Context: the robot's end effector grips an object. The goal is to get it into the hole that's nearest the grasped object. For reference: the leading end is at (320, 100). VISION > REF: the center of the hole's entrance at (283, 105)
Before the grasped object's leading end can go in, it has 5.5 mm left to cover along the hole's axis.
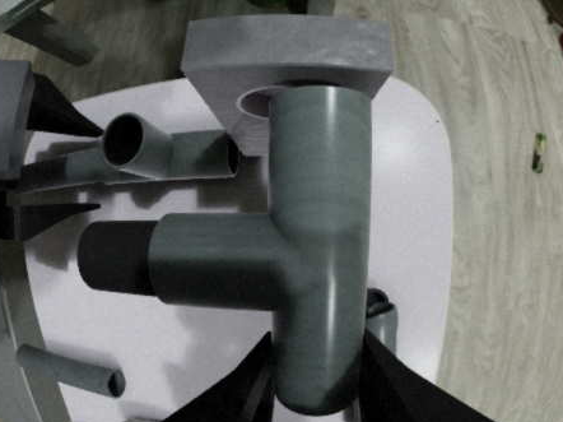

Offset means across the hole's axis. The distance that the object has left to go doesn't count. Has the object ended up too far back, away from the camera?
No

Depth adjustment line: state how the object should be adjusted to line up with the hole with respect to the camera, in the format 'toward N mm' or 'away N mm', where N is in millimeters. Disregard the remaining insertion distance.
away 18.1 mm

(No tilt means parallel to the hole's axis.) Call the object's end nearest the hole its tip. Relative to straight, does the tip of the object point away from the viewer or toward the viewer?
toward

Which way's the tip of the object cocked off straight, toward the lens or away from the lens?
Toward

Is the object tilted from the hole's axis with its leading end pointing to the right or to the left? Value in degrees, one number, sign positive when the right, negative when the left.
0

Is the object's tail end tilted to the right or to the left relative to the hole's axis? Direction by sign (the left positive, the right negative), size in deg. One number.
0

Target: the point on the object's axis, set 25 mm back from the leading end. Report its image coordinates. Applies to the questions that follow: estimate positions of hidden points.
(320, 179)

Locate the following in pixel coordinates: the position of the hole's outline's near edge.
(281, 87)

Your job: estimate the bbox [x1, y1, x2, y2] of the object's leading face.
[269, 84, 371, 112]

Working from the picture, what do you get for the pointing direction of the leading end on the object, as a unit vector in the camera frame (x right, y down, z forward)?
[0.01, -0.99, -0.17]

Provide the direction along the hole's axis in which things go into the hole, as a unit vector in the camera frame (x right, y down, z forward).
[0.01, -1.00, -0.05]

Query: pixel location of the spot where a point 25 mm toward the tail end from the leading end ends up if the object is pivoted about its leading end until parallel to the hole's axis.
(320, 179)

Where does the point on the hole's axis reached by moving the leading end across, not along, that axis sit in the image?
(283, 119)
